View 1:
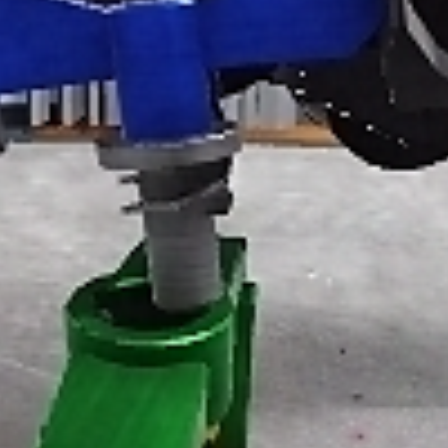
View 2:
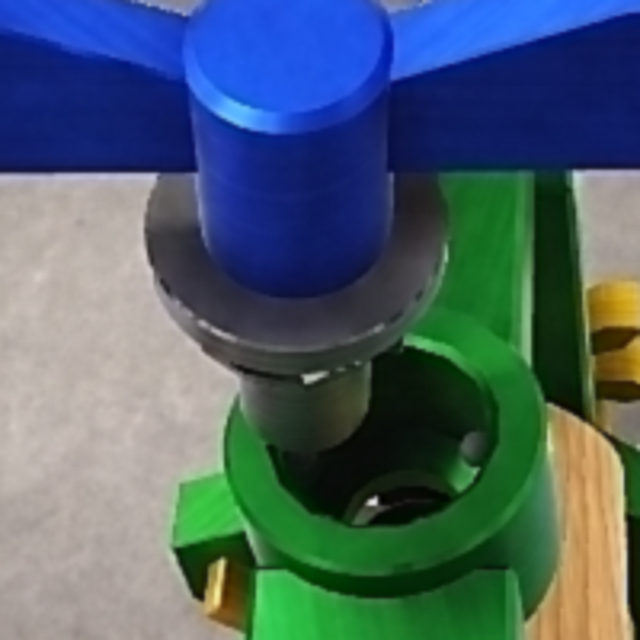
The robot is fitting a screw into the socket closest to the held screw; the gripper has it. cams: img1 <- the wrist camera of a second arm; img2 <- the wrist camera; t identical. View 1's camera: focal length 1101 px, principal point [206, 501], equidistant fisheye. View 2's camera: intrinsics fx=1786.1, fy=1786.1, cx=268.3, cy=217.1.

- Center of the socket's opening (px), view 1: [150, 303]
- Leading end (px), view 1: [189, 304]
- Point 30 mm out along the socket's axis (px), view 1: [151, 140]
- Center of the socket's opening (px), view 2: [381, 427]
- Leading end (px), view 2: [304, 401]
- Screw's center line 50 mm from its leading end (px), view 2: [288, 59]
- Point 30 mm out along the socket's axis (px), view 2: [331, 214]
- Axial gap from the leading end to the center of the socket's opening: 1.3 mm
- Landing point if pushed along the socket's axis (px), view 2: [307, 409]
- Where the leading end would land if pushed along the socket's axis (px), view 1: [188, 311]
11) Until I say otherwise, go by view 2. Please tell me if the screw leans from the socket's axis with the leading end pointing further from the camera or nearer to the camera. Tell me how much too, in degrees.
Further, 9°
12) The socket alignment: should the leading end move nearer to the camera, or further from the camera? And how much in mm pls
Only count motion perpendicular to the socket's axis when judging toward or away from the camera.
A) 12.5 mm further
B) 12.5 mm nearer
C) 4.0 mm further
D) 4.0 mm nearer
D
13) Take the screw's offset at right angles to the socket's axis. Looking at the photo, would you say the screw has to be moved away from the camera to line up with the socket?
No
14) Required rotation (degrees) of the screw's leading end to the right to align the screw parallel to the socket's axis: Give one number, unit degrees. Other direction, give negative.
7
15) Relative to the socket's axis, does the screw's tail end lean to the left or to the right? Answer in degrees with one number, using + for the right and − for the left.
7
